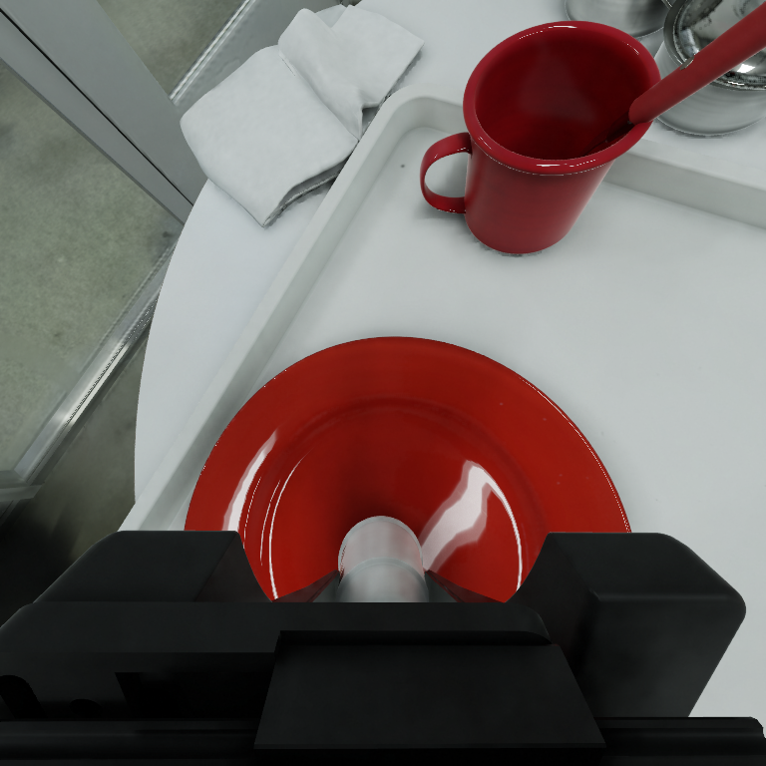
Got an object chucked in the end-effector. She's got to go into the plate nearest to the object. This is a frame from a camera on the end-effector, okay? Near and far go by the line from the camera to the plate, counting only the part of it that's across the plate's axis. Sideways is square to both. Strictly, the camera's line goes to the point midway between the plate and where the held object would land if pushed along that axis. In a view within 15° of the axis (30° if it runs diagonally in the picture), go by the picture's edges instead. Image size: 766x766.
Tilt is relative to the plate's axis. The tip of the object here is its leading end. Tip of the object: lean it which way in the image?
Right
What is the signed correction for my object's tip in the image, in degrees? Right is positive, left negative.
11.8°
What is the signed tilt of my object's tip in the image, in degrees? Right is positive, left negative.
-11.8°
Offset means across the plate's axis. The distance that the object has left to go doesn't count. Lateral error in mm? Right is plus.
-4 mm
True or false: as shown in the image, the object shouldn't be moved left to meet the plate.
True
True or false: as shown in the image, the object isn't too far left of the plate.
False
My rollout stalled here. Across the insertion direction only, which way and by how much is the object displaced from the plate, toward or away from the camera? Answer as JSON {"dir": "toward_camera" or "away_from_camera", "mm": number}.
{"dir": "toward_camera", "mm": 4}
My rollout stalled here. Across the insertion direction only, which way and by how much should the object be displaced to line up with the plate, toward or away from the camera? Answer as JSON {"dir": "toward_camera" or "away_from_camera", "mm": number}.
{"dir": "away_from_camera", "mm": 4}
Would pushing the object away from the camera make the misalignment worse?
No
